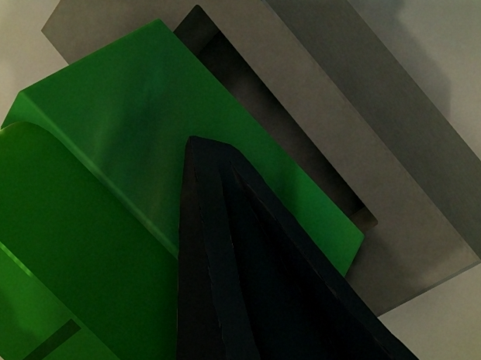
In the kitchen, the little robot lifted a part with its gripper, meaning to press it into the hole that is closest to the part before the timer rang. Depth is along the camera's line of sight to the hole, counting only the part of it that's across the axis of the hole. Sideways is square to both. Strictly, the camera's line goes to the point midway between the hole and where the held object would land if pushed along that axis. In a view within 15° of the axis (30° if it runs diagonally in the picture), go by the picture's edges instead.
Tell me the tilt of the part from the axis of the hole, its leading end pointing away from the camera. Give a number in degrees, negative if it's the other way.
-8

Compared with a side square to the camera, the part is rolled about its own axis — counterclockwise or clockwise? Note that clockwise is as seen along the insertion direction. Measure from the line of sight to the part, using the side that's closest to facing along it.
clockwise

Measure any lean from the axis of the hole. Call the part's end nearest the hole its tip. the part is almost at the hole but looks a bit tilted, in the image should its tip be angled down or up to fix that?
its tip should be angled down.

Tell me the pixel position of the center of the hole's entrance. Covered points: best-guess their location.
[241, 153]

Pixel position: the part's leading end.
[223, 165]

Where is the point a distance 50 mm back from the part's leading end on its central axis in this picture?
[74, 318]

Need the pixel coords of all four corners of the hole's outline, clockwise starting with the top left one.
[197, 2], [379, 223], [281, 286], [121, 93]

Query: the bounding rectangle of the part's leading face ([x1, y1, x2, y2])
[97, 16, 366, 287]

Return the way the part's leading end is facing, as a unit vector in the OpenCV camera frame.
[0.45, -0.51, 0.73]

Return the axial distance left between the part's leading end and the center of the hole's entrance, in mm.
8.9 mm

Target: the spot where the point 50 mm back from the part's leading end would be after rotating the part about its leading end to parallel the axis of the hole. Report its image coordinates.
[70, 270]

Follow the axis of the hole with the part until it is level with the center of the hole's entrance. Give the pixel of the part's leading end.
[240, 153]
